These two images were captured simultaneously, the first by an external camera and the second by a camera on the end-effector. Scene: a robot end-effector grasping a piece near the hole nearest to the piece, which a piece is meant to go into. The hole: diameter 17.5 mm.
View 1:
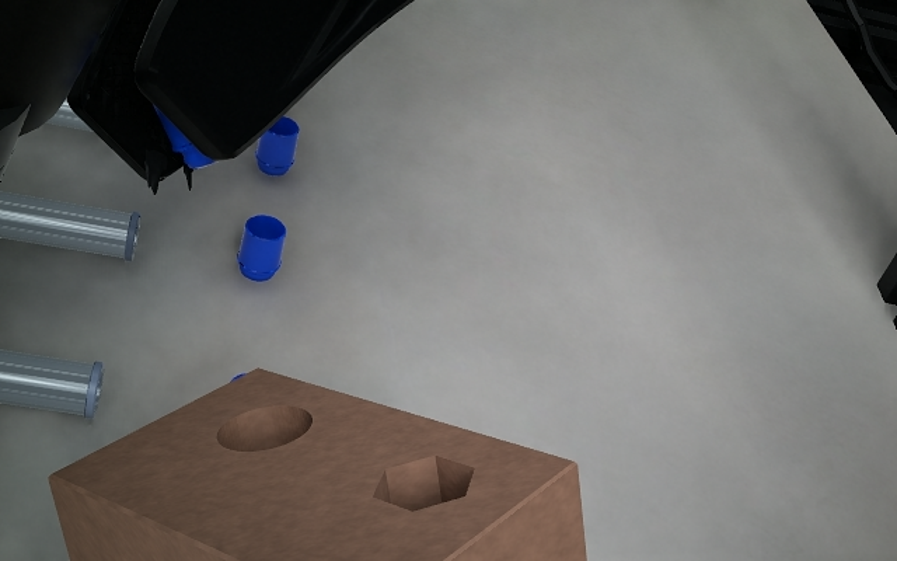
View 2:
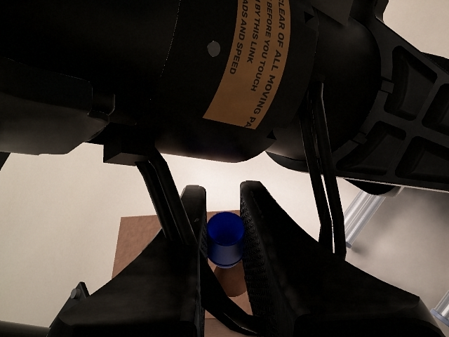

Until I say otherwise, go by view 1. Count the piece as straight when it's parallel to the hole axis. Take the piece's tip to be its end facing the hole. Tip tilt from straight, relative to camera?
4° toward the camera.
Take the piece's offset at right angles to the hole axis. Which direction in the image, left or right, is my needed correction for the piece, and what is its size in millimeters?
Left, 0.9 mm
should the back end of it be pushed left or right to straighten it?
right
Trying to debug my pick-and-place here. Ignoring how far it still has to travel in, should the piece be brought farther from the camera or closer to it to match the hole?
Closer
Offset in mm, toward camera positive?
-8.4 mm
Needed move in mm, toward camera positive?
8.4 mm
